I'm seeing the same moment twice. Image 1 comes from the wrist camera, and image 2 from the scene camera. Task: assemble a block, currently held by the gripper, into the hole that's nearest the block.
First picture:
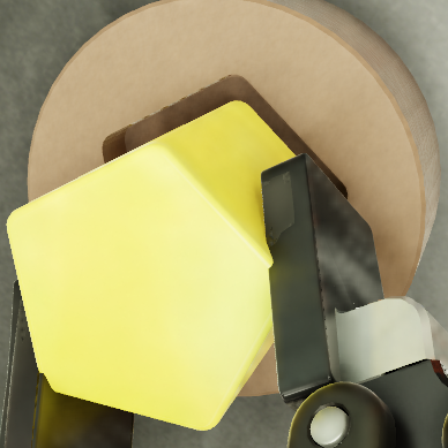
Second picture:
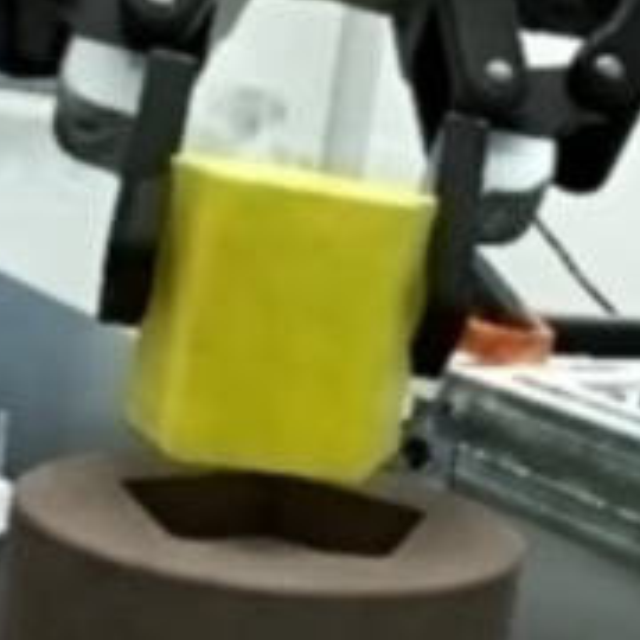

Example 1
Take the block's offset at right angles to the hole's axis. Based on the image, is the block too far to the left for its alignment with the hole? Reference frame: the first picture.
No
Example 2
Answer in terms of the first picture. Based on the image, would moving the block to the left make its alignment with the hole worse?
No
